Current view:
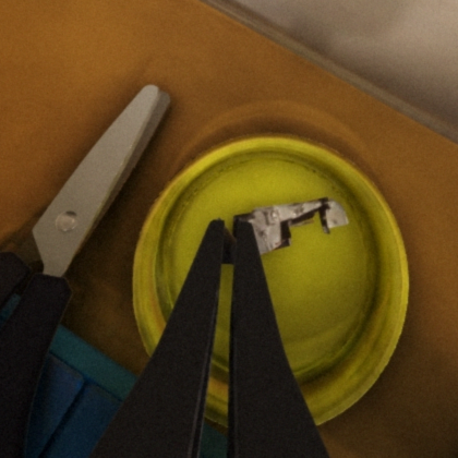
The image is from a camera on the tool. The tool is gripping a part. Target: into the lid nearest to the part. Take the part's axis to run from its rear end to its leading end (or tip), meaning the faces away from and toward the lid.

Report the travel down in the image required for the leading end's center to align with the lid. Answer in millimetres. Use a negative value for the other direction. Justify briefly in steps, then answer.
Leading end at (223, 235), lid at (273, 268)
Gap along the axis ≈ 1.0 mm
Pushed straight in, it lands at (223, 235)
Its miss has a component of 34.0 px up in the image
Scale that way ≈ 4.0 px/mm
Offset = 34.0 / 4.0 = 8.5 mm
=> 8.5
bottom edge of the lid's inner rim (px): (275, 425)
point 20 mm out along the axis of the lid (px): (284, 283)
